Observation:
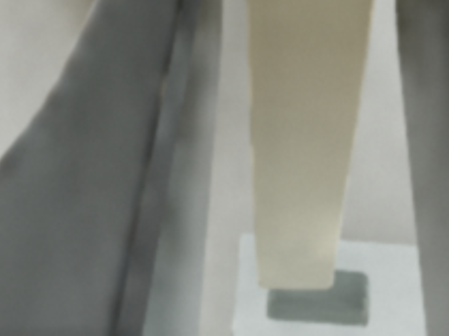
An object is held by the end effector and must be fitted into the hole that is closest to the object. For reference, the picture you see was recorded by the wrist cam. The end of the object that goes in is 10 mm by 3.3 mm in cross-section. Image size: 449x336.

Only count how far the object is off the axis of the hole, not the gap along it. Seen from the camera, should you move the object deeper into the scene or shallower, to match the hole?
Deeper
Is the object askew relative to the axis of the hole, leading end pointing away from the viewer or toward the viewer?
away
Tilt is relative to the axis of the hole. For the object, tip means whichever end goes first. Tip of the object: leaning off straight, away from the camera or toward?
Away
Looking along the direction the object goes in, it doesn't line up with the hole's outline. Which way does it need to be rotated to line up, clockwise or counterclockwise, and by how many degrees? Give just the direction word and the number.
clockwise 4
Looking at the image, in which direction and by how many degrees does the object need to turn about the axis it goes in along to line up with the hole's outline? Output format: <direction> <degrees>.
clockwise 4
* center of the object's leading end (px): (295, 277)
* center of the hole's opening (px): (318, 295)
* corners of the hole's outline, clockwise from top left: (270, 264), (370, 271), (368, 327), (265, 319)
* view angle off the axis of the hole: 18°
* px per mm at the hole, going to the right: 7.0
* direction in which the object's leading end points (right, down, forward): [0.00, 0.58, 0.82]
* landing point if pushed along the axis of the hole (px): (293, 325)
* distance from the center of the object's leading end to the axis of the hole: 5.6 mm
